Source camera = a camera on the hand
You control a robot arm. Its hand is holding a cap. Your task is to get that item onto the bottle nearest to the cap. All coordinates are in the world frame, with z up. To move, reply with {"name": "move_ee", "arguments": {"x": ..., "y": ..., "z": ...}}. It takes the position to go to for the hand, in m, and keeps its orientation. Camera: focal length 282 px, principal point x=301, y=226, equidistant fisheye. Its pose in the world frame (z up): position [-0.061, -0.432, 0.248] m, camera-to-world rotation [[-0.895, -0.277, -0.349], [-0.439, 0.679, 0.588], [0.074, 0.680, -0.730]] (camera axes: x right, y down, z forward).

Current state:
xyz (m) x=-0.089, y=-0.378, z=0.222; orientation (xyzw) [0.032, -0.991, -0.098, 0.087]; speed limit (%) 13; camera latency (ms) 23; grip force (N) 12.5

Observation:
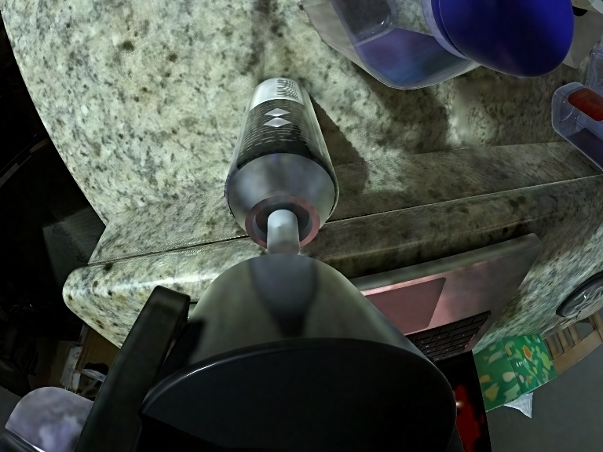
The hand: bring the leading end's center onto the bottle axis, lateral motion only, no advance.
{"name": "move_ee", "arguments": {"x": -0.091, "y": -0.378, "z": 0.222}}

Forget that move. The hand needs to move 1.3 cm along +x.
{"name": "move_ee", "arguments": {"x": -0.076, "y": -0.378, "z": 0.222}}
